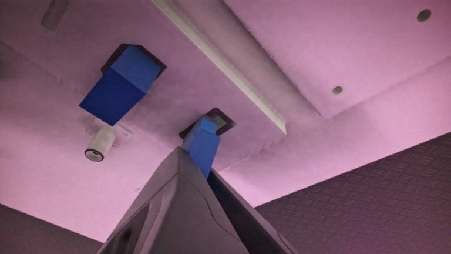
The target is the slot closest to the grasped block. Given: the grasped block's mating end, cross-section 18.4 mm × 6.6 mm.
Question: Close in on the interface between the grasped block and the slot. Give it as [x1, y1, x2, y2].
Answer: [130, 60, 240, 170]
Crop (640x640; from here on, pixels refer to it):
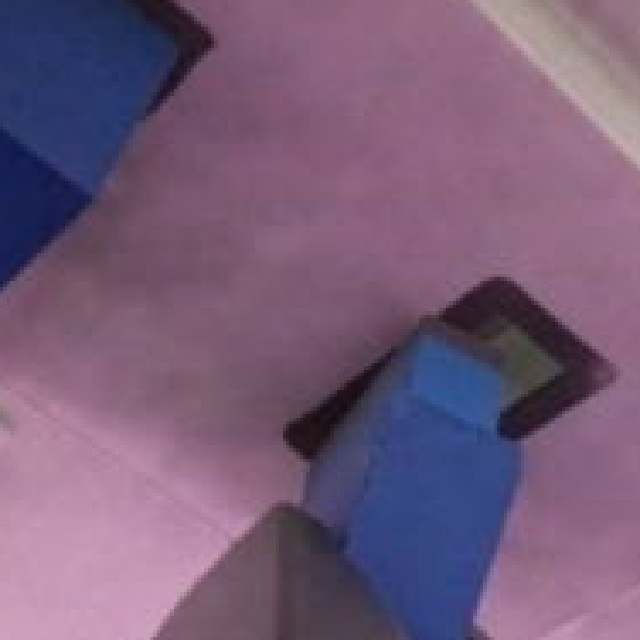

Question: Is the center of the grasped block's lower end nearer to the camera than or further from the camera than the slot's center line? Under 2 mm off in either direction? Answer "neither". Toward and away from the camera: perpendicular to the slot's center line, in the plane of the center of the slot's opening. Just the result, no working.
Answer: neither

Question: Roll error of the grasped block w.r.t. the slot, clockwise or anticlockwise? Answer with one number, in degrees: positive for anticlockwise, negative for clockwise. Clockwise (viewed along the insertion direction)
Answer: 15

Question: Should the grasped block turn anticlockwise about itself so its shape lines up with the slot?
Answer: no

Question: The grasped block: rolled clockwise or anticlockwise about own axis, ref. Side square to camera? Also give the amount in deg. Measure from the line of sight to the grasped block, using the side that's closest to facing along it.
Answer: 20 degrees clockwise

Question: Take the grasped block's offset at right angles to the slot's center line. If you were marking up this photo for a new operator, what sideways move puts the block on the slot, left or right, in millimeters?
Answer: Right, 3 mm

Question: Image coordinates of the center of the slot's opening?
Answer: [442, 407]

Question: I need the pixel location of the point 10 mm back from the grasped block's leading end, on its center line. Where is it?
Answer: [383, 513]

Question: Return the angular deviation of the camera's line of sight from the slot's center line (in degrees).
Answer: 44

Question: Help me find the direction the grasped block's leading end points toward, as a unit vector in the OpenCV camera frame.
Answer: [0.06, -0.68, 0.73]

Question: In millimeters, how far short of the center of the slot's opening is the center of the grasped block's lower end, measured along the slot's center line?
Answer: 1 mm

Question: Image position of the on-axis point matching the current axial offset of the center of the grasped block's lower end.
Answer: [439, 421]

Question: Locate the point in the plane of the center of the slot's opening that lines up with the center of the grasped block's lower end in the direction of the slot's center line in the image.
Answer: [407, 397]

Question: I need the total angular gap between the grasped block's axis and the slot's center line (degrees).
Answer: 0
